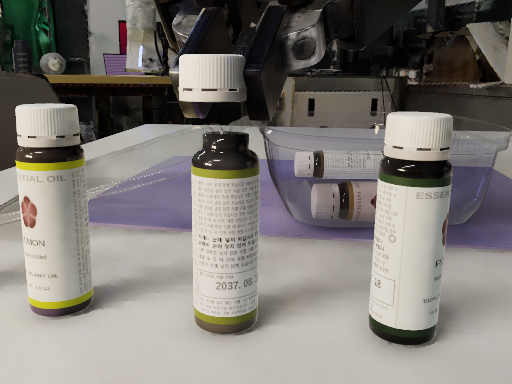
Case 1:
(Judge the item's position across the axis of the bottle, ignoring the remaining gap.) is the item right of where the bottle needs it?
no
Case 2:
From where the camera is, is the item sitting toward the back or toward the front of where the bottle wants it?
front
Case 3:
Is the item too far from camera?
No
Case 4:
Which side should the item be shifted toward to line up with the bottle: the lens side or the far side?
the far side
